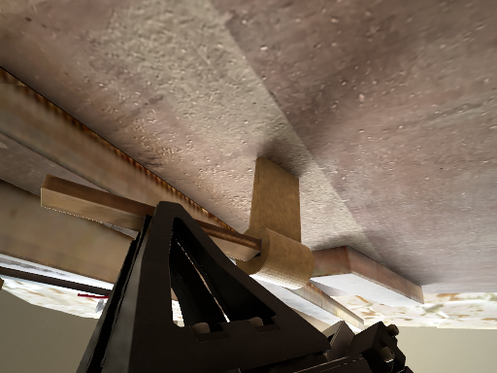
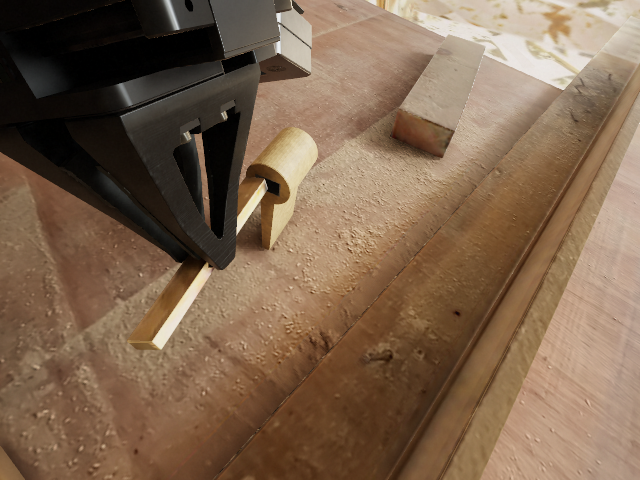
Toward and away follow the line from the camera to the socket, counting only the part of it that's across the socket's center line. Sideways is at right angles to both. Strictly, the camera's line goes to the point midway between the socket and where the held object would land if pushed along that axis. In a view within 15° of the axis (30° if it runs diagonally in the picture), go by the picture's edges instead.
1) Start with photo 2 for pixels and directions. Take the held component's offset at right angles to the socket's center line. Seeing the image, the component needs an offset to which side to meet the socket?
The right
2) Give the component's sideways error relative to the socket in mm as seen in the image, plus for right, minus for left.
-5.4 mm
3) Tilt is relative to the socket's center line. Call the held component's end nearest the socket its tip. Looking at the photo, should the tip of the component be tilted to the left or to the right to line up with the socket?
To the right.
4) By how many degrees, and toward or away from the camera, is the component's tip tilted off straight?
3 degrees, away from the camera.
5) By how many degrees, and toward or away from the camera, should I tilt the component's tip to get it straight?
3 degrees, toward the camera.
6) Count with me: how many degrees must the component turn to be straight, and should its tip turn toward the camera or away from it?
3 degrees, toward the camera.
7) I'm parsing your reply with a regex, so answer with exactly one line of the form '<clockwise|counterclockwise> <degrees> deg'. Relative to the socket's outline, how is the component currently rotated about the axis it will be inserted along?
counterclockwise 19 deg
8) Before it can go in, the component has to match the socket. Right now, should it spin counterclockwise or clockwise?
clockwise
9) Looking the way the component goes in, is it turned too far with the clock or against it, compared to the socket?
Against it
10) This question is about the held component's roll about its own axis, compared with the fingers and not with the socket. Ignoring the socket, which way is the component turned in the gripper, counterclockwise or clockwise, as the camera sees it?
It's turned clockwise in the gripper.
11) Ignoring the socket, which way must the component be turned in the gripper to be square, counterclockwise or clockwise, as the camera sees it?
It must be turned counterclockwise in the gripper.
